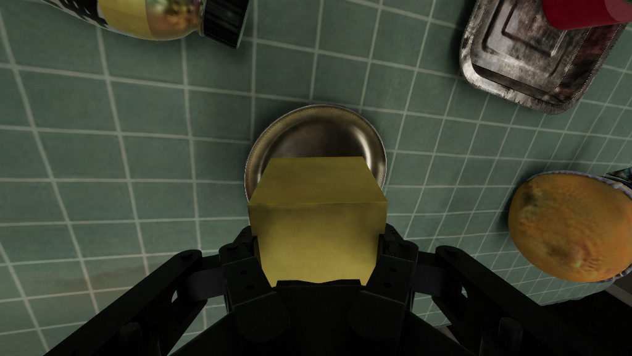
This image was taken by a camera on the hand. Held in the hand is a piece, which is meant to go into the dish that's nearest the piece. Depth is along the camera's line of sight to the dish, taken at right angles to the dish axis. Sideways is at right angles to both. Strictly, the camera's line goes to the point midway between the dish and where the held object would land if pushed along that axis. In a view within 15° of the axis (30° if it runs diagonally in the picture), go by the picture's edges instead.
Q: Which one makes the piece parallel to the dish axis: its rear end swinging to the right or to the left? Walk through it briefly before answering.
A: Leading end at (316, 197)
50 mm back along its center line: (317, 236)
If it were straight, that would be at (337, 234)
The difference has a component of 17.6 px to the left
At about 1.57 px/mm, that's 17.6 / 1.57 = 11.2 mm
Its rear end leans asin(11.2 / 50) = 13° that way, so its leading end points to the right
Answer: right
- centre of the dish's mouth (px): (320, 180)
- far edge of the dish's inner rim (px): (347, 227)
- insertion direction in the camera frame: [-0.26, -0.39, 0.88]
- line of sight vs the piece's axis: 29°
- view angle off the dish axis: 29°
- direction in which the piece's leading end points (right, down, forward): [-0.01, -0.41, 0.91]
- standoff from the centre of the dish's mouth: 27.3 mm
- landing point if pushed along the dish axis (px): (309, 183)
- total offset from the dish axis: 10.6 mm
